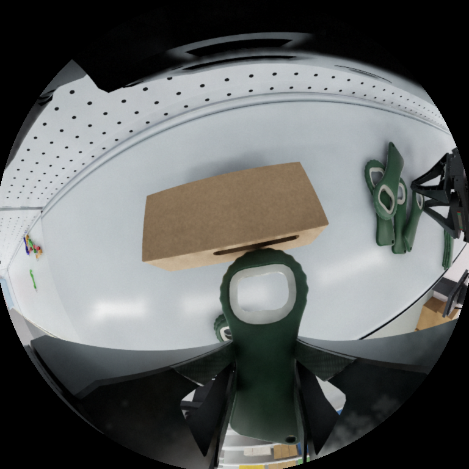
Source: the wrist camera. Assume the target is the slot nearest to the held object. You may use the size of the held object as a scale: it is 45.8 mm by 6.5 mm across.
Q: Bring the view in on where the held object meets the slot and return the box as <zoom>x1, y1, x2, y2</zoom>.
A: <zoom>140, 160, 380, 400</zoom>
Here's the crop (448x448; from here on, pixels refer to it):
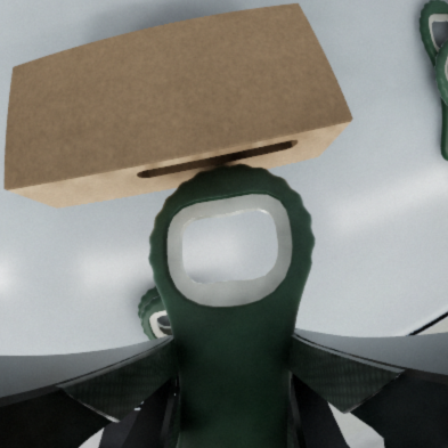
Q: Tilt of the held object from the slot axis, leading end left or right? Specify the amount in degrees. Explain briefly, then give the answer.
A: Leading end at [220, 166]
50 mm back along its center line: [236, 344]
If it were straight, that would be at [253, 334]
The difference has a component of 17.7 px left
At about 3.85 px/mm, that's 17.7 / 3.85 = 4.6 mm
Its back end leans asin(4.6 / 50) = 5° that way, so its leading end points right
Answer: Right, 5°
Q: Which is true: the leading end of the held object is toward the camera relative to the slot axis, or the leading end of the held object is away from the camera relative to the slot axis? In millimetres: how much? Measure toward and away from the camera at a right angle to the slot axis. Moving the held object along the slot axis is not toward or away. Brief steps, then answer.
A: Leading end at [220, 166], slot at [218, 160]
Gap along the axis ≈ 0.6 mm
Pushed straight in, it lands at [220, 164]
Its miss has a component of 4.5 px away from the camera
Scale that way ≈ 0.97 px/mm
Offset = 4.5 / 0.97 = 4.6 mm
Answer: Away, 4.6 mm
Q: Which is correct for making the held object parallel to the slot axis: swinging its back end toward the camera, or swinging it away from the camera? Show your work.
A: If it were straight, the held object would be seen about 75° from end-on
It's seen about 63° from end-on
Its back end leans 75 - 63 = 12° toward the camera, so its leading end points away from the camera
Answer: Away
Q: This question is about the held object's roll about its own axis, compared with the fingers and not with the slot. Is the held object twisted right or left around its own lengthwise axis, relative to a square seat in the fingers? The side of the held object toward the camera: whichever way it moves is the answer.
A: Left
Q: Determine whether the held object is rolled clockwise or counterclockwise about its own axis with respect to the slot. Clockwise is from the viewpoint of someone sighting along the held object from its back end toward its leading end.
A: Counterclockwise
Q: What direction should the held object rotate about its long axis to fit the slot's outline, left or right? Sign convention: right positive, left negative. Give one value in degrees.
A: 15
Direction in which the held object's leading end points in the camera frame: [-0.03, -0.84, 0.55]
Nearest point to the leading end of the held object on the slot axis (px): [219, 162]
